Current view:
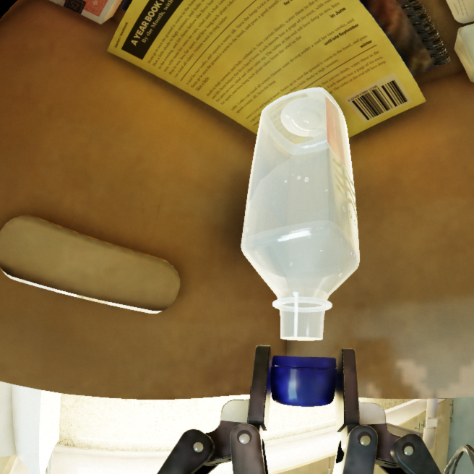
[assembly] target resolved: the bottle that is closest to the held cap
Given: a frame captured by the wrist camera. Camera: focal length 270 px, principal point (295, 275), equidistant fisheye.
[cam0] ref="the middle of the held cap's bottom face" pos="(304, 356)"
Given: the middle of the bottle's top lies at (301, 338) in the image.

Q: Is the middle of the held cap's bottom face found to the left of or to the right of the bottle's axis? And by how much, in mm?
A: 1.7 mm right
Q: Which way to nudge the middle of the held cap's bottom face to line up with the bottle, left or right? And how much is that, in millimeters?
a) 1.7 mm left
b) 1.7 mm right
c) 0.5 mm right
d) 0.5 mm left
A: a
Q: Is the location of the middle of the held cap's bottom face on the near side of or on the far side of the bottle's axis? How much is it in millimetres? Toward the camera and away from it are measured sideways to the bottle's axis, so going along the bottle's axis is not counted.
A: Unclear from this view: probably between 24.0 mm to the near side and 3.0 mm to the far side. I'd look again from closer, or from another side.
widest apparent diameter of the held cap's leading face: 63 px
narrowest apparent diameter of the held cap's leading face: 1 px
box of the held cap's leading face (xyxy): [272, 355, 335, 357]
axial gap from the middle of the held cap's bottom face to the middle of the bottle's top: 10.1 mm
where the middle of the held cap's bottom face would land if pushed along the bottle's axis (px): (304, 336)
